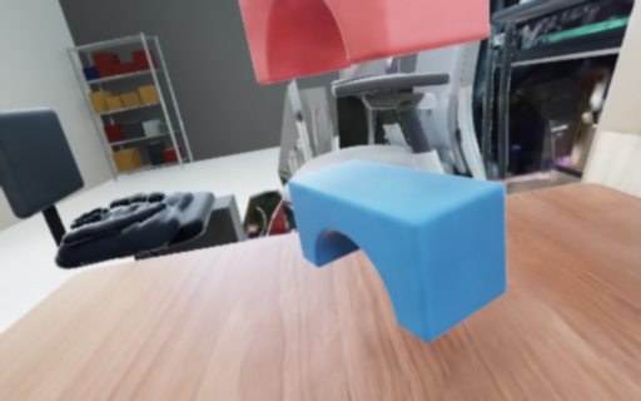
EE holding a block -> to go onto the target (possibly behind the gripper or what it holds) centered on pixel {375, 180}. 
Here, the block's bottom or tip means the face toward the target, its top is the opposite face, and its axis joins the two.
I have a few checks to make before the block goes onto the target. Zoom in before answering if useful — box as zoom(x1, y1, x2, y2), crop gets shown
zoom(180, 0, 580, 400)
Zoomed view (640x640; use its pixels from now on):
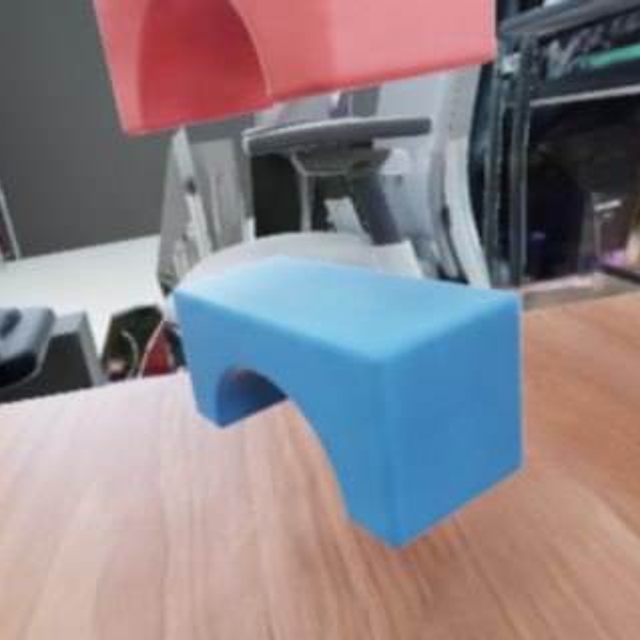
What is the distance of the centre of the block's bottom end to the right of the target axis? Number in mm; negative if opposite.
-2.1
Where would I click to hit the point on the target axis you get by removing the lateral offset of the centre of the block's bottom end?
(287,103)
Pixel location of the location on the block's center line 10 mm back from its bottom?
(264,39)
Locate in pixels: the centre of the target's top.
(312,289)
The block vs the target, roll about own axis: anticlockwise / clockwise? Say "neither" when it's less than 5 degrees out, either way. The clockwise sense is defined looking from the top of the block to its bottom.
neither
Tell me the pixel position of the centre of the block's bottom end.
(274,106)
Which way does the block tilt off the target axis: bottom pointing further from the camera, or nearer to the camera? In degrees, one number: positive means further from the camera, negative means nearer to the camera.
1
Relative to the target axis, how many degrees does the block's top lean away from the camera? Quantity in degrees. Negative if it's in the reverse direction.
-1
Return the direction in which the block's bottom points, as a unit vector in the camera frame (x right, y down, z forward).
[0.18, 0.93, 0.32]
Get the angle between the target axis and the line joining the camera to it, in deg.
74 degrees
